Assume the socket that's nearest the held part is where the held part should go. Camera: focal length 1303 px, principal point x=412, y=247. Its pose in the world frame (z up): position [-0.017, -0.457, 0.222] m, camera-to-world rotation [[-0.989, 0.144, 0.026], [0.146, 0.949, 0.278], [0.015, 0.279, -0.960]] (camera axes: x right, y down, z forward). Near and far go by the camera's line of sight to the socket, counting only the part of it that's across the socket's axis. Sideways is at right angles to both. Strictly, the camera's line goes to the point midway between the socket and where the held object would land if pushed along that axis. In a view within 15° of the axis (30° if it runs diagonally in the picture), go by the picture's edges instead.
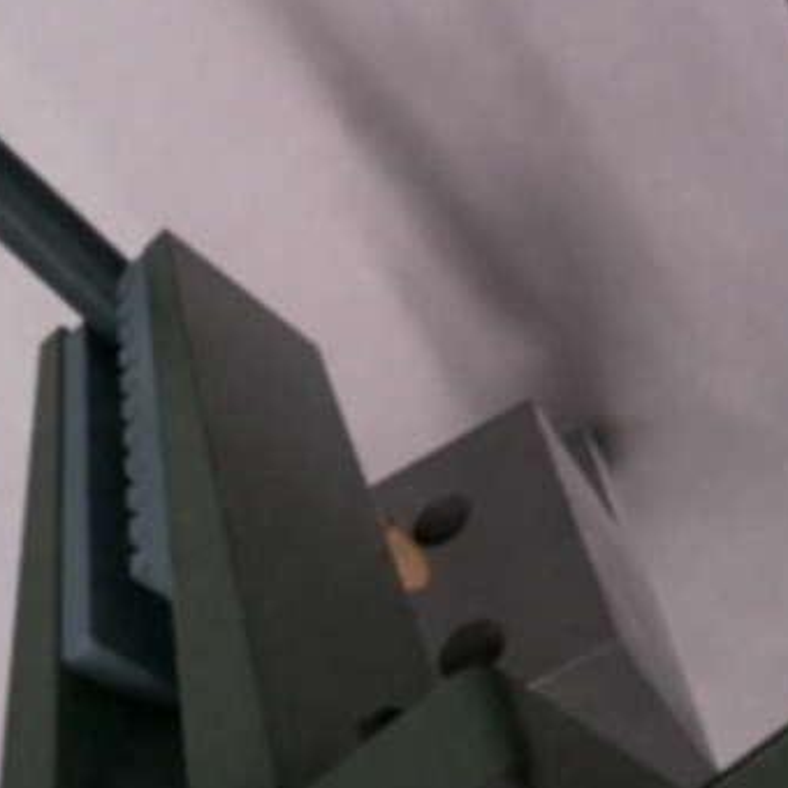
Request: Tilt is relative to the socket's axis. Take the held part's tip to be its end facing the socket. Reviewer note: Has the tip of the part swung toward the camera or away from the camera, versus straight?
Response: The tip has swung 14° toward the camera.
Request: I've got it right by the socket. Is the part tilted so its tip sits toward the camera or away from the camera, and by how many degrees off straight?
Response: Tip toward the camera, 14°
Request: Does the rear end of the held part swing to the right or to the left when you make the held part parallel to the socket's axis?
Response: right
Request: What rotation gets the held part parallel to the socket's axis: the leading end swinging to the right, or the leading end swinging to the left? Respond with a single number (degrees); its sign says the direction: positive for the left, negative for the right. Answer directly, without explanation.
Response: 7
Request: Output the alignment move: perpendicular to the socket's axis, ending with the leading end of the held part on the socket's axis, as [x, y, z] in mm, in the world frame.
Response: [0.4, 0.3, 0.4]
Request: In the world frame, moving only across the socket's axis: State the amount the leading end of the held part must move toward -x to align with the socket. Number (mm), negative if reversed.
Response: -0.4
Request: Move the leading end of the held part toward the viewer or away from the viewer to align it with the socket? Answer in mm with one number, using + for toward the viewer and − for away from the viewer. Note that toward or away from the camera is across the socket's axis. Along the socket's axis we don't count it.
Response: 0.3
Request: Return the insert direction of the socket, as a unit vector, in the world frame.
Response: [-0.38, 0.89, -0.24]
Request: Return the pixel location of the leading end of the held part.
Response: x=423, y=585
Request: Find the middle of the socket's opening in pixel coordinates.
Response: x=471, y=650
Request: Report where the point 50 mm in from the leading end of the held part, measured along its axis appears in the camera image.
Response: x=110, y=292
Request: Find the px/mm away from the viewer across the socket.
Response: 5.8
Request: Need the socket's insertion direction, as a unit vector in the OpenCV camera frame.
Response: [0.50, 0.73, 0.47]
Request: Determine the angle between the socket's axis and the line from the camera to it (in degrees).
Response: 47°
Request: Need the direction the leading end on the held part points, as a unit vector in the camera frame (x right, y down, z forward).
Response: [0.67, 0.69, 0.26]
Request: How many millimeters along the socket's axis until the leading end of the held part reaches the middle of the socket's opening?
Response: 12.2 mm
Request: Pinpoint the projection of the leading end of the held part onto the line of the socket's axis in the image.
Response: x=420, y=589
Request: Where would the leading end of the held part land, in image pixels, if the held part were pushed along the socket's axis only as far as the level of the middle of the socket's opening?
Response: x=473, y=646
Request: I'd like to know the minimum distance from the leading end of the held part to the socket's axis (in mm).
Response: 0.6 mm
